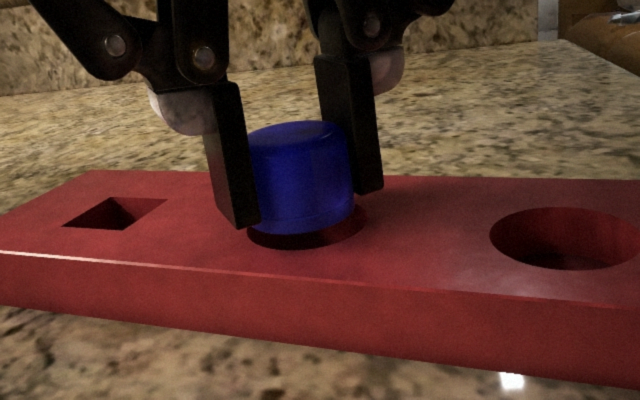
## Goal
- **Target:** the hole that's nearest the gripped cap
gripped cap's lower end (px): (301, 211)
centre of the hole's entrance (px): (307, 222)
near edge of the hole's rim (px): (311, 249)
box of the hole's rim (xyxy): [246, 198, 368, 250]
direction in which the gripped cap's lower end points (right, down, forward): [0.13, 0.92, 0.37]
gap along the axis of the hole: 3.0 mm
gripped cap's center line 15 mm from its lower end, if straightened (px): (294, 161)
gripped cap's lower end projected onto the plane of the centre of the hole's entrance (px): (302, 220)

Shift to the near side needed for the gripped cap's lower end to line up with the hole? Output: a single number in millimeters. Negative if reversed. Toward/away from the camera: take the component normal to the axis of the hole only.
+1.4

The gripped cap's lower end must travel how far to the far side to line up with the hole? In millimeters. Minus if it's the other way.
-1.4

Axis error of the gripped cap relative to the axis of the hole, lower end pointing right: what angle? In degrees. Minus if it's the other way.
+1

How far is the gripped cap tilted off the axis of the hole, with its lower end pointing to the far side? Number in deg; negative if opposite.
0
